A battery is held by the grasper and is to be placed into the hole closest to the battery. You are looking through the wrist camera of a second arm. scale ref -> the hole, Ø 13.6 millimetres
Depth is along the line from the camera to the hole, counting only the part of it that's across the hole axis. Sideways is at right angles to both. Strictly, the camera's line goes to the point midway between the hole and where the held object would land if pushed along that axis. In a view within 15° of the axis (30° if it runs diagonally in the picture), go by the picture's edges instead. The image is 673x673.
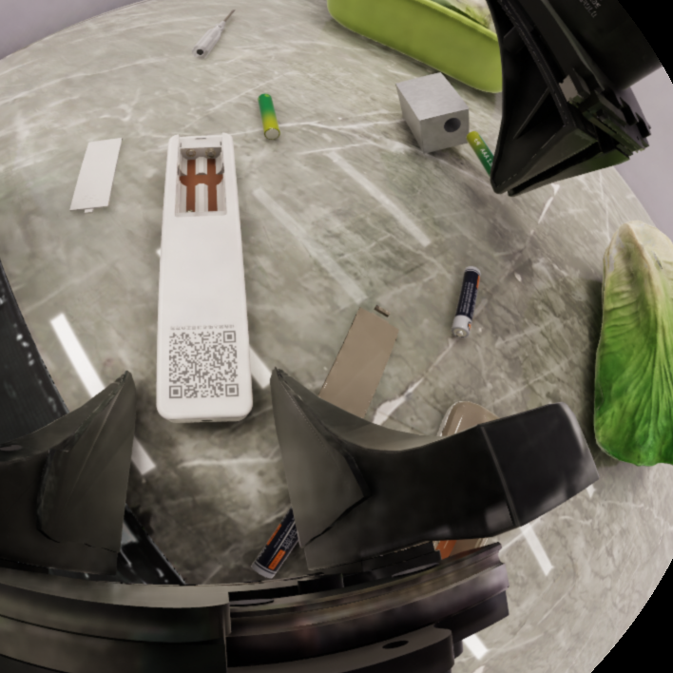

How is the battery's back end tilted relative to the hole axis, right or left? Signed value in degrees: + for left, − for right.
-1.6
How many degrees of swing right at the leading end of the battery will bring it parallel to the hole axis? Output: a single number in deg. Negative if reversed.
1.6
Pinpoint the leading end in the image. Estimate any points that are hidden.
(472, 136)
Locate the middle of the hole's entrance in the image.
(452, 125)
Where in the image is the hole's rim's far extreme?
(456, 130)
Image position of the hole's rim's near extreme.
(448, 119)
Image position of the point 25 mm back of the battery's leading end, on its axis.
(489, 163)
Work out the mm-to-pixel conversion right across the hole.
1.3
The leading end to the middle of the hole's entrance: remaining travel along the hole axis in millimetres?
18.5 mm
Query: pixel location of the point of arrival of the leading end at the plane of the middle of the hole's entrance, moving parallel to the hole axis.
(460, 118)
